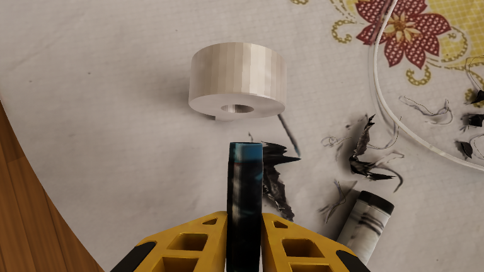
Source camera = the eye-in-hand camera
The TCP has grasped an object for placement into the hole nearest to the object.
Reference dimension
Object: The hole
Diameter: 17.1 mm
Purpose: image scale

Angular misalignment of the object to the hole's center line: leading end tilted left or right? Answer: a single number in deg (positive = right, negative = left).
-1
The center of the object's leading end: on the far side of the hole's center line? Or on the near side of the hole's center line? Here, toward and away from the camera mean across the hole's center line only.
near side
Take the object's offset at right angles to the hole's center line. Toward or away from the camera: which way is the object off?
Toward the camera
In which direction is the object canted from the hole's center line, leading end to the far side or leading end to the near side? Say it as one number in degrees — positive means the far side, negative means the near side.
-7
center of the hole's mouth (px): (237, 109)
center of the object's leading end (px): (246, 142)
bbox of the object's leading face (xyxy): [229, 142, 262, 143]
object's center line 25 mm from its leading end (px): (244, 198)
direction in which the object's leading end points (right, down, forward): [0.03, -1.00, -0.01]
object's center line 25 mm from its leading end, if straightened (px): (244, 200)
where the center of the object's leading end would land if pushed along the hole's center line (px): (247, 103)
